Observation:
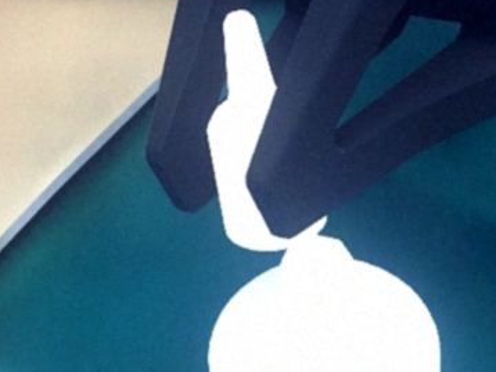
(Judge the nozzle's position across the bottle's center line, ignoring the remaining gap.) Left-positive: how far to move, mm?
-6.3 mm

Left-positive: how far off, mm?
6.3 mm

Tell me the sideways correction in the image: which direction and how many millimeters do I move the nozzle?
Right, 6.3 mm

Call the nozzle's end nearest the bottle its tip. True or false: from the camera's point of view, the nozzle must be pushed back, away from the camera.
True

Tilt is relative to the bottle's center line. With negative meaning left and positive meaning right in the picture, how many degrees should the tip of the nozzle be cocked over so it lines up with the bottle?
-3°

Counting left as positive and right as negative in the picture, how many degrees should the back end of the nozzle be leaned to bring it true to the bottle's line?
-3°

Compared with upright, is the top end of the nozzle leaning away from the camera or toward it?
away

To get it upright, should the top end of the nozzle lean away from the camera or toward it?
toward

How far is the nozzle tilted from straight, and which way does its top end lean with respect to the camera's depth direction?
14 degrees, top end away from the camera
